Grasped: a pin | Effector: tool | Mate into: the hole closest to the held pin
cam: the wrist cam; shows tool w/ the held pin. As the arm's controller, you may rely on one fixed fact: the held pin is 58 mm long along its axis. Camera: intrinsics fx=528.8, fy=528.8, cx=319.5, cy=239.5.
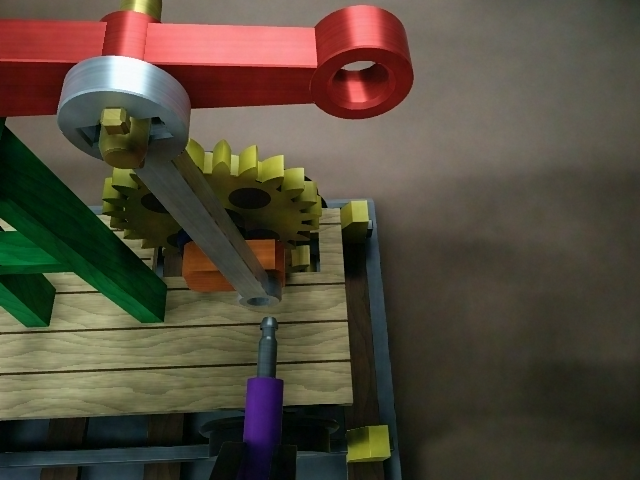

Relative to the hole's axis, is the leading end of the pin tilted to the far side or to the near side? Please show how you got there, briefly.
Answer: If it were straight, the pin would be seen about 73° from end-on
It's seen about 75° from end-on
Its back end leans 75 - 73 = 2° to the far side, so its leading end points to the near side
Answer: near side
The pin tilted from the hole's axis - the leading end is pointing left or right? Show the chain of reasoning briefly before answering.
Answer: Leading end at (269, 318)
30 mm back along its center line: (263, 414)
If it were straight, that would be at (270, 414)
The difference has a component of 6.1 px left
At about 3.32 px/mm, that's 6.1 / 3.32 = 1.8 mm
Its back end leans asin(1.8 / 30) = 3° that way, so its leading end points right
Answer: right
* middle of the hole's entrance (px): (259, 301)
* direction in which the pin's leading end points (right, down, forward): [0.02, -0.92, 0.40]
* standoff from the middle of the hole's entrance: 6.4 mm
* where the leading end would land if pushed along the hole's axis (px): (269, 299)
